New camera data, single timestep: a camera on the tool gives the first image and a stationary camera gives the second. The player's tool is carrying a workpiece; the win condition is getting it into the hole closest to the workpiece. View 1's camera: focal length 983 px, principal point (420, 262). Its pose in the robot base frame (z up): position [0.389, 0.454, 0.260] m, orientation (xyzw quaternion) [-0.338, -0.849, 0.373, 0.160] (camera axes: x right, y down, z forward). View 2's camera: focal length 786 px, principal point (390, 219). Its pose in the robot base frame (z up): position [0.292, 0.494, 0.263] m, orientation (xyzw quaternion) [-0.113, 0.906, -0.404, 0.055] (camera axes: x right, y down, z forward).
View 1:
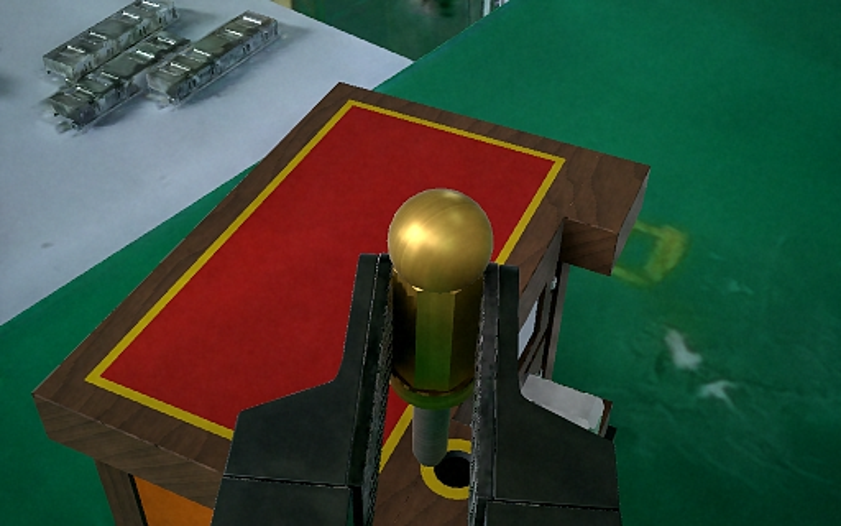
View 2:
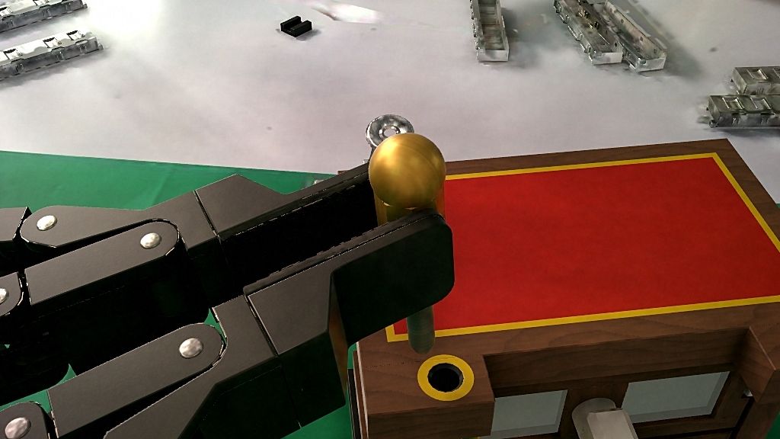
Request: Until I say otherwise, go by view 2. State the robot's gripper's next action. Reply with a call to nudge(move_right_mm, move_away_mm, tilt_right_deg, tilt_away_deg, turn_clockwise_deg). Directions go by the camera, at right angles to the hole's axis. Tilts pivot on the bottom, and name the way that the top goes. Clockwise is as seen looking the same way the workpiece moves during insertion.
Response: nudge(5.6, -2.3, 4, 3, 0)
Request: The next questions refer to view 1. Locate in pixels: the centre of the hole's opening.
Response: (456, 468)
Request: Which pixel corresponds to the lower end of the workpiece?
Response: (429, 457)
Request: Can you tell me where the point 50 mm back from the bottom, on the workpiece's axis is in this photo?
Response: (439, 257)
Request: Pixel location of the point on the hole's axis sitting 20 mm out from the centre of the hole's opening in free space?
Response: (462, 395)
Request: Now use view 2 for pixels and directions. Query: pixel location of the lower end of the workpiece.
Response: (422, 347)
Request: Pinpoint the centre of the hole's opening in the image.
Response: (445, 377)
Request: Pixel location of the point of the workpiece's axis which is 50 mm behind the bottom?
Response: (408, 184)
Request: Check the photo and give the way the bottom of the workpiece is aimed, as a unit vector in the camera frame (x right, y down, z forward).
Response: [0.08, 0.71, 0.70]
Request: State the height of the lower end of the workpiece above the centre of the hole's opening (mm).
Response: 7.4 mm
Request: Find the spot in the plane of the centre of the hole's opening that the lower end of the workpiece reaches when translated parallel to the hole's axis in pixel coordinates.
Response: (421, 367)
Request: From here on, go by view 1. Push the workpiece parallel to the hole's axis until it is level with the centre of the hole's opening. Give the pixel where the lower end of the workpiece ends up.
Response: (428, 482)
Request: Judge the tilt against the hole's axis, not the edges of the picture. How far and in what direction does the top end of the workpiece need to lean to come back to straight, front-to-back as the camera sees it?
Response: 5° away from the camera
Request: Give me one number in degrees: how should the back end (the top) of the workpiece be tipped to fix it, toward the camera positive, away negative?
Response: -5°
